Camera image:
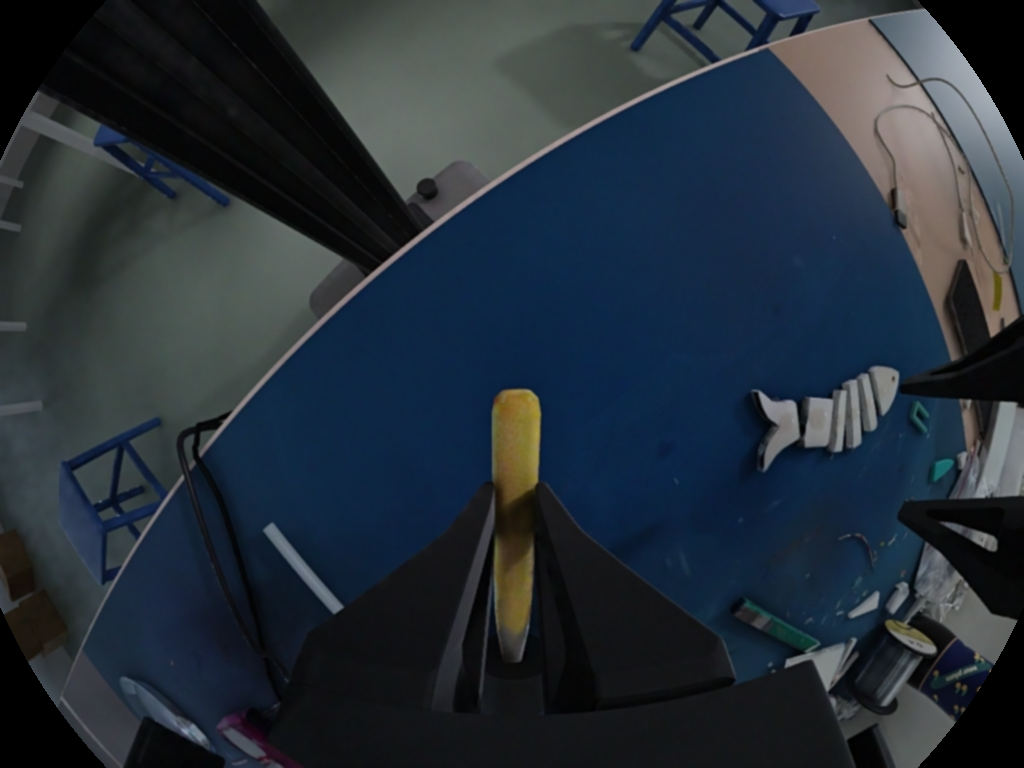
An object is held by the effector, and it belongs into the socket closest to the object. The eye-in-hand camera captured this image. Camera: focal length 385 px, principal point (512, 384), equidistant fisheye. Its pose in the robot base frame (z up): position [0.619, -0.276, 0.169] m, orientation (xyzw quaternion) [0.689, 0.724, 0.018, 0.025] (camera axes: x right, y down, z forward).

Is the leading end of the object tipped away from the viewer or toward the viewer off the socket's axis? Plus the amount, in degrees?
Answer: 12° away
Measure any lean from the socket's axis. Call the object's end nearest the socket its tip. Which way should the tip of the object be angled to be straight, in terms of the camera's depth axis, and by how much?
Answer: Toward the camera, 12°
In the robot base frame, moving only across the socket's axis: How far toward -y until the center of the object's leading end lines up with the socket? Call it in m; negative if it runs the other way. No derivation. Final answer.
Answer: -0.0006
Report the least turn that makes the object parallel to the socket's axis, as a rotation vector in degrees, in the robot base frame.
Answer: [0, -12, 0]
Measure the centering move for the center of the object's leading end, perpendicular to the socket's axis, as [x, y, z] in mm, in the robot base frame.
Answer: [0.0, 0.6, -4.6]
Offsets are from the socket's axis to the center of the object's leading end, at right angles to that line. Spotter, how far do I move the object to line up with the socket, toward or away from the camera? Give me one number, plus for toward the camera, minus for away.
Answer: -4.6 mm
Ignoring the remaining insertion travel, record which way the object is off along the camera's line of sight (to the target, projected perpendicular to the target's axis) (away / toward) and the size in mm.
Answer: Toward, 4.6 mm
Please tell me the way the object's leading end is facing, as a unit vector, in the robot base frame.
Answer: [0.98, 0.04, -0.21]
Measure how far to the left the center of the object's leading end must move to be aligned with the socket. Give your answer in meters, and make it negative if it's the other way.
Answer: -0.0006
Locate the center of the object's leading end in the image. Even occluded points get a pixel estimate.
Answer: (512, 658)
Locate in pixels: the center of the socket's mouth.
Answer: (513, 654)
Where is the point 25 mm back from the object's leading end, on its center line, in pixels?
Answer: (512, 624)
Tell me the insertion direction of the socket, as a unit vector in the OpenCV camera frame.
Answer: [-0.01, 1.00, 0.06]
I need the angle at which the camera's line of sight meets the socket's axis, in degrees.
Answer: 46
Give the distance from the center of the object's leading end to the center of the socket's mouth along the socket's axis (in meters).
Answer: 0.0016
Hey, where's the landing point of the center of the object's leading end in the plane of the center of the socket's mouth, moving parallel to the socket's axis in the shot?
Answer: (511, 661)
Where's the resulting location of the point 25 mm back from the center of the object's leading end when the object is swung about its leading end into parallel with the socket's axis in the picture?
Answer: (512, 615)
